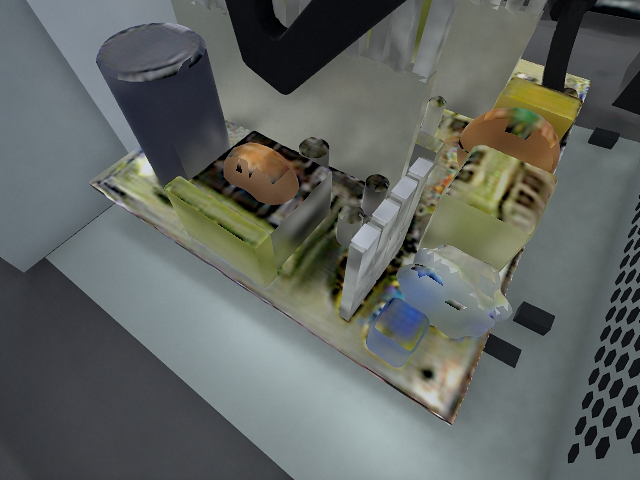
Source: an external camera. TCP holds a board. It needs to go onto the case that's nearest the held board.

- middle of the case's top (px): (352, 198)
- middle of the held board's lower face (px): (373, 129)
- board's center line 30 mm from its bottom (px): (388, 35)
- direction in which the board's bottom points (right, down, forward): [-0.01, 0.55, 0.83]
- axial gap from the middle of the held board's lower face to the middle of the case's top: 9.9 mm
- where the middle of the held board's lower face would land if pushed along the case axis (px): (372, 152)
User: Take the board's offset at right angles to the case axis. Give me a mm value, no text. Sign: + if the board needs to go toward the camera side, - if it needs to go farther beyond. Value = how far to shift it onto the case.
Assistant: 22.4
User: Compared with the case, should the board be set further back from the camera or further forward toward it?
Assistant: Further forward
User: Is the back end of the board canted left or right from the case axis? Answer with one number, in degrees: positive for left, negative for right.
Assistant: -6
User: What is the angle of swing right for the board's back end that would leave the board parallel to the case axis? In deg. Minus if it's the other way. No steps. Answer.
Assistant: -6
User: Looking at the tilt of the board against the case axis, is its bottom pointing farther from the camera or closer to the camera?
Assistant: farther
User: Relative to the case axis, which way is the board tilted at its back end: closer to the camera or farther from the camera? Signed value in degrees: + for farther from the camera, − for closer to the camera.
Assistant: -2
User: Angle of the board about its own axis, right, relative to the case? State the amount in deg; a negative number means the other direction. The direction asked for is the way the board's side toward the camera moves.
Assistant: 2
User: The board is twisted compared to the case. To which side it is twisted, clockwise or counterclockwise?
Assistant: Counterclockwise
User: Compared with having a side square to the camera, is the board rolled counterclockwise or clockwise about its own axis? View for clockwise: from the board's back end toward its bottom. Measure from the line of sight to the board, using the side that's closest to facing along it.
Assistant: clockwise
